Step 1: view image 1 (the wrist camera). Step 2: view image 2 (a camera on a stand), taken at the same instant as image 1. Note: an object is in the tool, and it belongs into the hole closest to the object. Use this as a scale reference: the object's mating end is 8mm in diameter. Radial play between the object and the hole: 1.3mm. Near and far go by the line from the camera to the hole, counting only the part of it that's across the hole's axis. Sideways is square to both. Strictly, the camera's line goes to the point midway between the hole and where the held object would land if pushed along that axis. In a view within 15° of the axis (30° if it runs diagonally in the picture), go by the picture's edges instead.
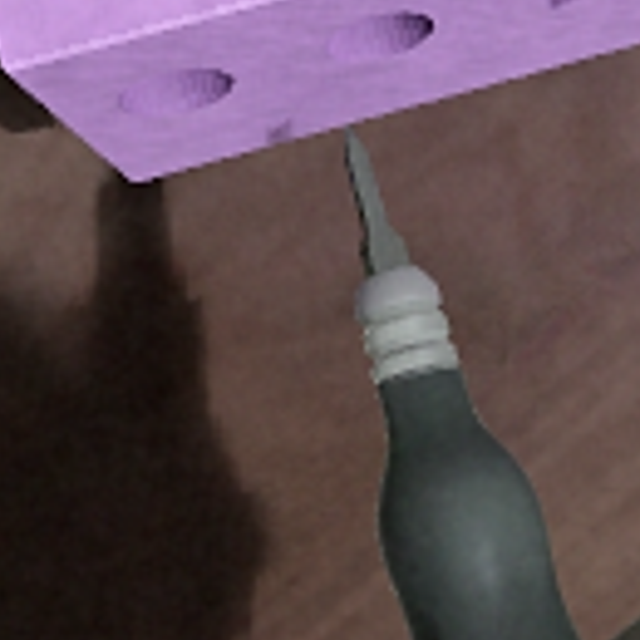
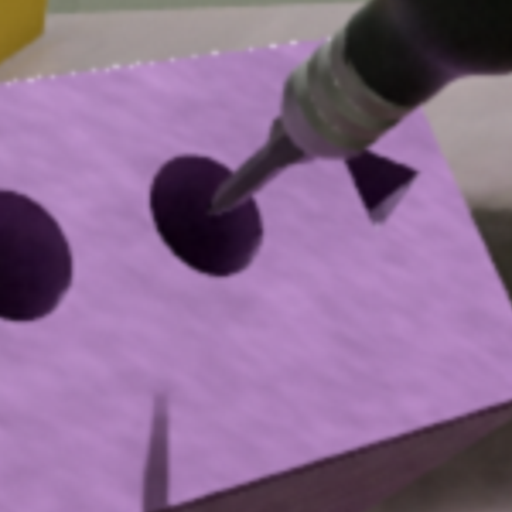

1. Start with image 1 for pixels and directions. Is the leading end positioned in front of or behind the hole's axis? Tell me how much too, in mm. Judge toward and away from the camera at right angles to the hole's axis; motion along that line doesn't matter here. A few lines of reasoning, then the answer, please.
Image 1: leading end at [347, 126], hole at [378, 38]
Image 2: leading end at [209, 212], hole at [206, 214]
Let g be the gap along the axis, d the offset away from image 1's camera, and s the offset to the right in image 1
s ≈ -5.0 mm
In image 1 it looks 6.9 mm out along the axis: 0.93 g + 0.37 d + 0.01 s = 6.9
In image 2 it looks 0.0 mm across the axis (down is positive): 0.91 d + 0.42 s = 0.0
Solving: g = 6.6 mm, d = 2.3 mm
Answer: behind, 2.3 mm
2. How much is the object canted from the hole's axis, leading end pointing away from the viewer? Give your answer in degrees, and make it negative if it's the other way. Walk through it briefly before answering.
If it were straight, the object would be seen about 71° from end-on
It's seen about 71° from end-on
Its rear end leans 71 - 71 = 0°
Answer: 0
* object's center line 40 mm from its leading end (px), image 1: [464, 539]
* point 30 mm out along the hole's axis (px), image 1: [469, 345]
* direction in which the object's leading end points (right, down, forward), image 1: [-0.29, -0.95, 0.11]
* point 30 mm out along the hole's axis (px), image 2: [421, 33]
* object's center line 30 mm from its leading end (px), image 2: [433, 20]
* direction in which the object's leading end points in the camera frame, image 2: [-0.55, 0.57, 0.61]
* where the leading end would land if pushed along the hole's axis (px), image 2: [166, 249]
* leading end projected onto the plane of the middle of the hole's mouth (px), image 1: [328, 60]
